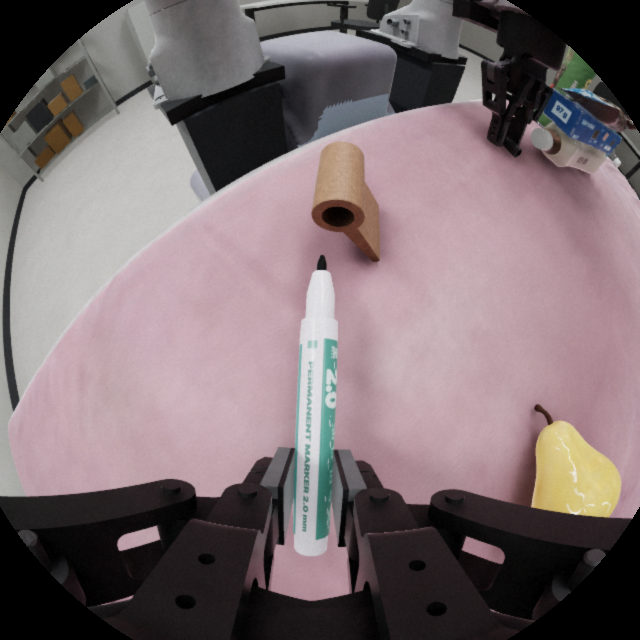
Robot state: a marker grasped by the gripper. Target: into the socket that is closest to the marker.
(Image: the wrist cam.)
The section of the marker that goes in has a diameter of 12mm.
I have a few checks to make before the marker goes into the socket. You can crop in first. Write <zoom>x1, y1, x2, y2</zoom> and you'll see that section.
<zoom>210, 140, 410, 340</zoom>
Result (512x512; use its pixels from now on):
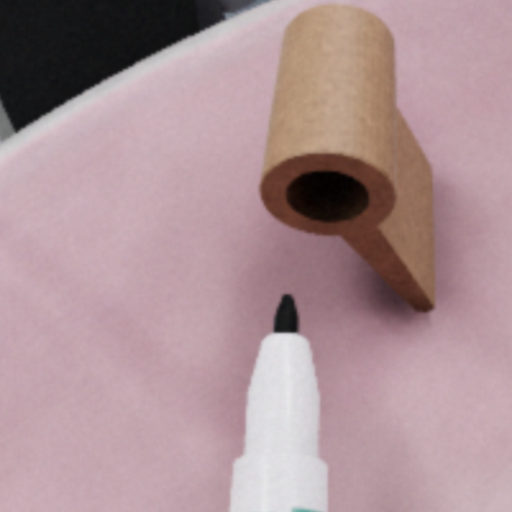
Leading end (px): (287, 297)
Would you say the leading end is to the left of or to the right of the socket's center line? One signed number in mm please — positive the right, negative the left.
-6
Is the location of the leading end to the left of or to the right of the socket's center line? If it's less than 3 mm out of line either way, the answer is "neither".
Left
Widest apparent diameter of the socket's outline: 84 px
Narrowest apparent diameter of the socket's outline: 51 px
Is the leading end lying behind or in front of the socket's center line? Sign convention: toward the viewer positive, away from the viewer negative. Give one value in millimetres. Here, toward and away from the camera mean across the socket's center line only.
-2
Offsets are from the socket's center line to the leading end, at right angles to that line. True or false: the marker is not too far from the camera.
False
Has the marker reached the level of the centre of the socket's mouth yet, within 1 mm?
No
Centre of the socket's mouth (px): (327, 197)
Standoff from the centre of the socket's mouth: 22 mm
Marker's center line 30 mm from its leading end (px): (280, 458)
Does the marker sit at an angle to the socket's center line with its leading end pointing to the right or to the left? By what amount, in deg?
Left, 3°
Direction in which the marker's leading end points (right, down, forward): [0.04, -0.96, 0.26]
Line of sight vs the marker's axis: 60°
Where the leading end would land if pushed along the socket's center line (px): (297, 202)
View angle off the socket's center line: 51°
